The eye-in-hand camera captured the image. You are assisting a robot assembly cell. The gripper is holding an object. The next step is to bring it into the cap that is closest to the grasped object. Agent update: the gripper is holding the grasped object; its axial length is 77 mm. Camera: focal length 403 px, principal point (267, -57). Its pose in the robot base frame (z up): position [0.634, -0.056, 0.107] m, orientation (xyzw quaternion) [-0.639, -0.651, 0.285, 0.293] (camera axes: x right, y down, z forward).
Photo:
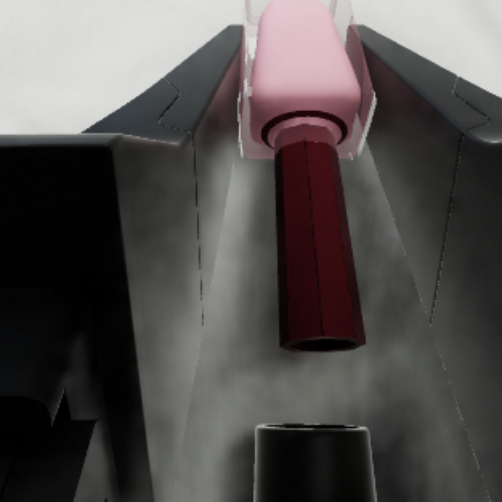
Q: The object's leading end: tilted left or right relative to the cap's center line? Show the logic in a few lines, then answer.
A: Leading end at (322, 345)
50 mm back along its center line: (297, 62)
If it were straight, that would be at (304, 52)
The difference has a component of 6.9 px left
At about 4.11 px/mm, that's 6.9 / 4.11 = 1.7 mm
Its back end leans asin(1.7 / 50) = 2° that way, so its leading end points right
Answer: Right

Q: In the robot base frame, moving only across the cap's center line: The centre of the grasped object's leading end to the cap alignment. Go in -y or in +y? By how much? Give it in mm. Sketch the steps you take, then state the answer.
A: Move right ≈ -2.3 mm, along [0.00, 0.99, 0.10]
Move away from the camera ≈ 10.0 mm, along [0.00, 0.10, -0.99]
y: -2.3 × 0.99 + 10.0 × 0.1 = -1.3 mm
Answer: -y, 1.3 mm

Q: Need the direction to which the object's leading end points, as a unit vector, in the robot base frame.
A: [1.00, 0.03, 0.08]

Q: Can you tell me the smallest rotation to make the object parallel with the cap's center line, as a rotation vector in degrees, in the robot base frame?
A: [0, 5, -1]

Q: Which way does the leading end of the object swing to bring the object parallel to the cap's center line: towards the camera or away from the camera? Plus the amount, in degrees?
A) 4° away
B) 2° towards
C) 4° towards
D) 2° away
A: A

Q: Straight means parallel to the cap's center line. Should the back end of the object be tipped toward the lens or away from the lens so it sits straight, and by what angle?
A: Toward the lens, 4°

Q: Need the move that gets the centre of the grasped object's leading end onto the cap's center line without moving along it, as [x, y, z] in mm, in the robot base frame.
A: [0.0, -1.3, -10.2]
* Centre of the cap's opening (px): (311, 426)
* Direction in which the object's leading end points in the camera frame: [0.02, 0.60, -0.80]
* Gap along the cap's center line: 8.1 mm
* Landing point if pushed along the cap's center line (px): (328, 430)
